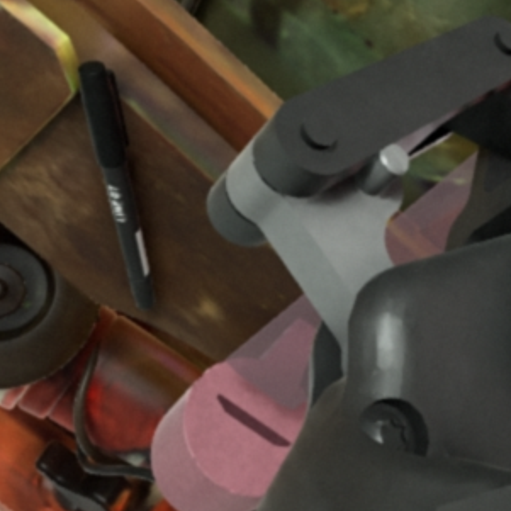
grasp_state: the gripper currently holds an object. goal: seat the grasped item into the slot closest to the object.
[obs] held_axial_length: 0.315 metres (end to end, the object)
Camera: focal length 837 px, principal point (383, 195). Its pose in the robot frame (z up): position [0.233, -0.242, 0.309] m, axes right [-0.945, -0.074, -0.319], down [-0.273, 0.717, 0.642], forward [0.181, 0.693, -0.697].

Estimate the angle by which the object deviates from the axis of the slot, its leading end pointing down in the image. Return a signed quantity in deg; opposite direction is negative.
-2
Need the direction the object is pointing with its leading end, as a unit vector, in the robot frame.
[0.51, 0.86, -0.01]
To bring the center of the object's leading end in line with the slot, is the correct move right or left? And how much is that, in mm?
7 mm right
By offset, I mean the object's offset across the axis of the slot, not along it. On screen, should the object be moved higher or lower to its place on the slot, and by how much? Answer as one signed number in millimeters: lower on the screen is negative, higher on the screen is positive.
-8 mm
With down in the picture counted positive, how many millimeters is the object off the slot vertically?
-8 mm
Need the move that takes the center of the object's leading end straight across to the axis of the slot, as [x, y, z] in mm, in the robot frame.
[-8.2, 4.1, 4.6]
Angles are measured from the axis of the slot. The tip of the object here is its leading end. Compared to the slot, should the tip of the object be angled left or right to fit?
Right.
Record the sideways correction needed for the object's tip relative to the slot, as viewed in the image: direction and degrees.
Right, 3°
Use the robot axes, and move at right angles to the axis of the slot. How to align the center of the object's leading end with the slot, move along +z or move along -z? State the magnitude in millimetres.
5 mm +z
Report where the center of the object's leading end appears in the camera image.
(258, 385)
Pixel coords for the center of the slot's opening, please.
(252, 423)
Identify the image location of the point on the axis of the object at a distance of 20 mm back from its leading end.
(280, 370)
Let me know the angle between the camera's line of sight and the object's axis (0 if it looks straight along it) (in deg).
31
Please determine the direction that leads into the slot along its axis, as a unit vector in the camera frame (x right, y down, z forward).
[-0.49, 0.52, 0.70]
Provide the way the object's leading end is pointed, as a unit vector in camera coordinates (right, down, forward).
[-0.54, 0.47, 0.70]
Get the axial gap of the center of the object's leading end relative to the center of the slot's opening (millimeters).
21
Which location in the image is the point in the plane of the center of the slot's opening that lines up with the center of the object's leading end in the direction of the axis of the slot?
(239, 403)
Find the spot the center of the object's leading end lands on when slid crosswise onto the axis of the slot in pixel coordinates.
(272, 406)
